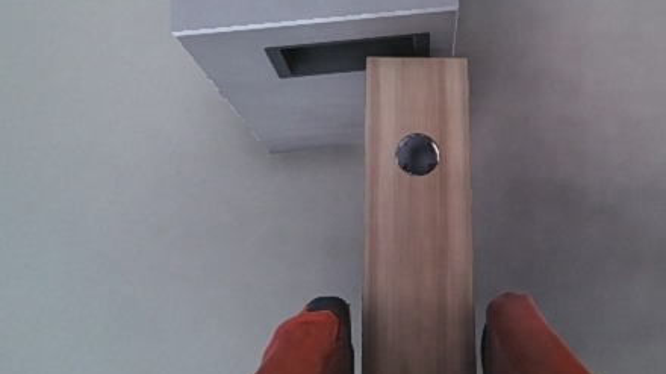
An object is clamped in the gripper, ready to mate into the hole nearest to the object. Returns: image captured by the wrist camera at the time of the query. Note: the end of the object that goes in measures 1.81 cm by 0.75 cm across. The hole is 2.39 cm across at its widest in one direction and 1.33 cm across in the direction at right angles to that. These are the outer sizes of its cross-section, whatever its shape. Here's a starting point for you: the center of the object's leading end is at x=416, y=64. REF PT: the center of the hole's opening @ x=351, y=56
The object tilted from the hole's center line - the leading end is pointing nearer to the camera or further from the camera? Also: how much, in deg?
1° further
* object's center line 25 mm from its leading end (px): x=417, y=199
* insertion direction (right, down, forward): [-0.10, -0.95, 0.28]
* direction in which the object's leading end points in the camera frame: [-0.01, -0.95, 0.30]
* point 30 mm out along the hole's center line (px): x=364, y=218
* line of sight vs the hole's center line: 69°
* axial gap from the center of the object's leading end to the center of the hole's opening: 0.003 m
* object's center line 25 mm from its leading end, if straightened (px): x=430, y=199
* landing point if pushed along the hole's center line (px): x=414, y=49
